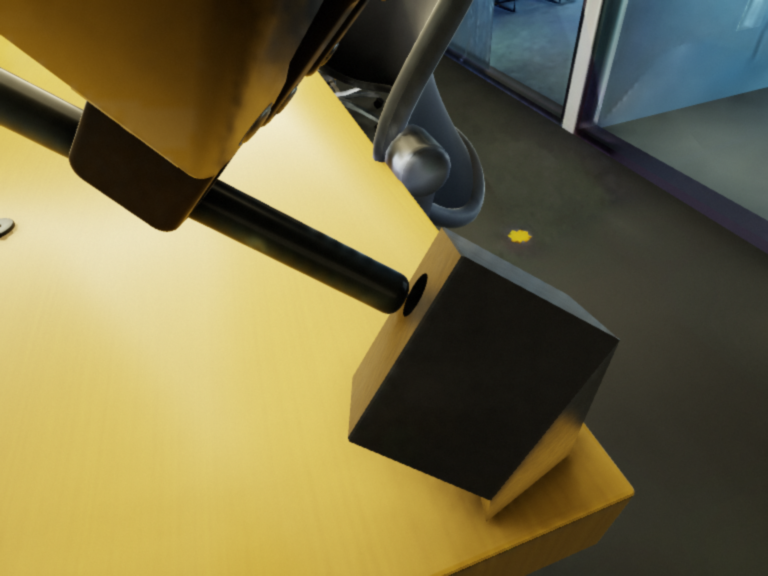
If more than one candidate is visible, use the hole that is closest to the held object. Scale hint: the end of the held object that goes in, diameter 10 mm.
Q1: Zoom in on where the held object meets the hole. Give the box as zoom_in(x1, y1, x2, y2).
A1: zoom_in(260, 190, 490, 420)
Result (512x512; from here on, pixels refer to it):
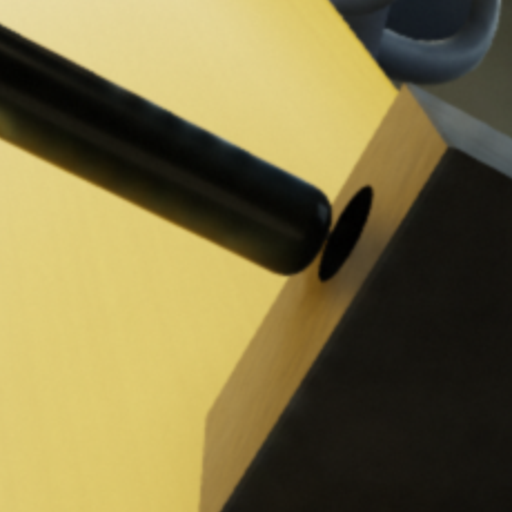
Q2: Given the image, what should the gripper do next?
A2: Move the held object 2 mm up in the image and 3 mm closer to the camera. Then slide it straight in.
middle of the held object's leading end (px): (319, 242)
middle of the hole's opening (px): (345, 233)
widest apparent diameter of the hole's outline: 107 px
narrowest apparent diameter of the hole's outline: 28 px
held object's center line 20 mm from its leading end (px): (145, 154)
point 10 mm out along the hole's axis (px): (258, 189)
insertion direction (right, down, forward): [0.88, 0.44, 0.19]
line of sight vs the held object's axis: 76 degrees
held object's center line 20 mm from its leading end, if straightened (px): (145, 154)
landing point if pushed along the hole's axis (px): (330, 247)
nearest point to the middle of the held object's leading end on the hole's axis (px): (333, 227)
